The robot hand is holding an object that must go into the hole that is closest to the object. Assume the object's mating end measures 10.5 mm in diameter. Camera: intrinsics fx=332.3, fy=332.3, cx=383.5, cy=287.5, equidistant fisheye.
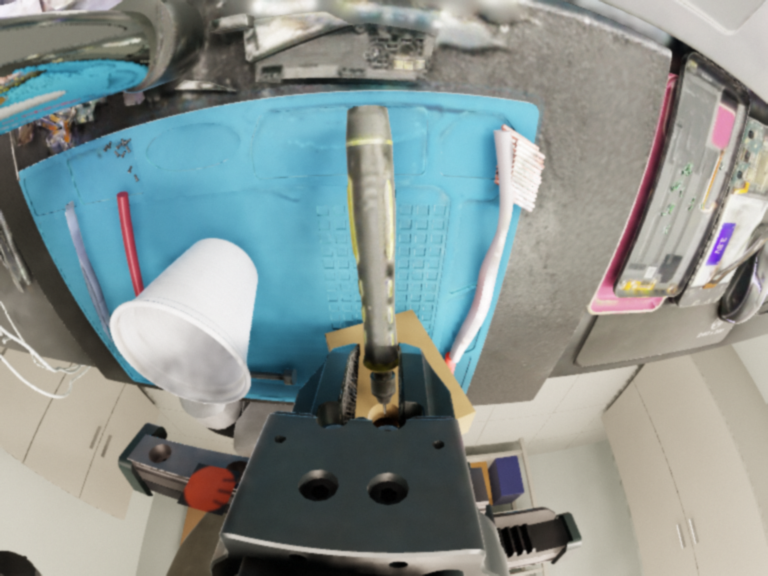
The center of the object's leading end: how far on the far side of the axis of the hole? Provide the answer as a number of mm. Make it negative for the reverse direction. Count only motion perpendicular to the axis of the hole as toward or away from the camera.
-0.2
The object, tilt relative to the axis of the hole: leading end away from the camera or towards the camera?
towards
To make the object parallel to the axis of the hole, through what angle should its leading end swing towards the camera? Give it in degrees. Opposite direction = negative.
-22
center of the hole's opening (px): (384, 417)
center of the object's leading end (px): (385, 413)
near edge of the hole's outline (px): (385, 432)
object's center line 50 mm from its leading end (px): (378, 310)
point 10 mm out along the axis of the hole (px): (384, 406)
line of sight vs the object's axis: 50°
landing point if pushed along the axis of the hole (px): (385, 417)
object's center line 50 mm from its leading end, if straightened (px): (381, 342)
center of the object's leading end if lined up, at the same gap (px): (384, 413)
